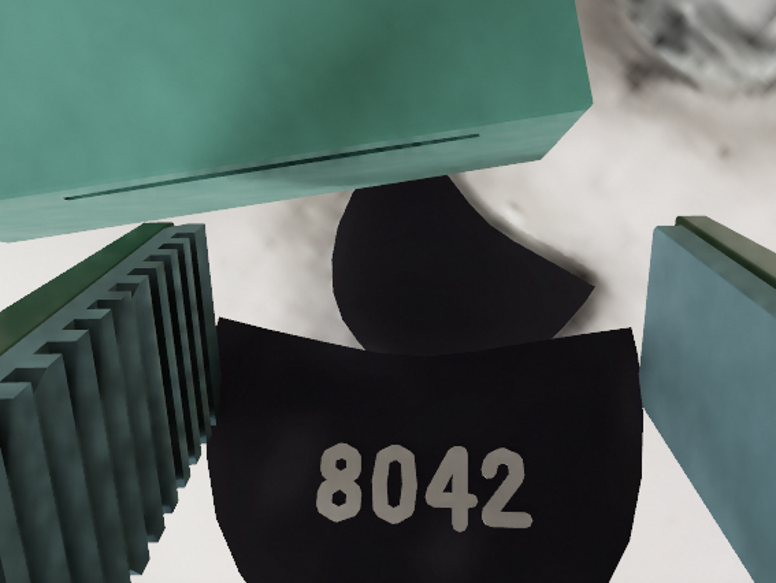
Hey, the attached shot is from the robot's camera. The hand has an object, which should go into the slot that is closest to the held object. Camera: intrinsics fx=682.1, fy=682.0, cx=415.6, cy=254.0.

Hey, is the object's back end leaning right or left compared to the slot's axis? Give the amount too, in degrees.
left, 12.2 degrees
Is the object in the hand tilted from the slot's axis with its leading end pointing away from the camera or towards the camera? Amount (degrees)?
away, 14.1 degrees
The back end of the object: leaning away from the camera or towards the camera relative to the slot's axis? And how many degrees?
towards, 14.1 degrees
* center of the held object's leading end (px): (425, 319)
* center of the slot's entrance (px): (273, 166)
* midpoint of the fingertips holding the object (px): (426, 317)
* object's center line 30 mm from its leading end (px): (416, 578)
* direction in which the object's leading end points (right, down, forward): [0.04, -0.94, 0.33]
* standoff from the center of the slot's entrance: 22.6 mm
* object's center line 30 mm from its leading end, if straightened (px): (463, 558)
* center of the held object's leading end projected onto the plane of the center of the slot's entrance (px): (397, 147)
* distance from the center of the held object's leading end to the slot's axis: 16.2 mm
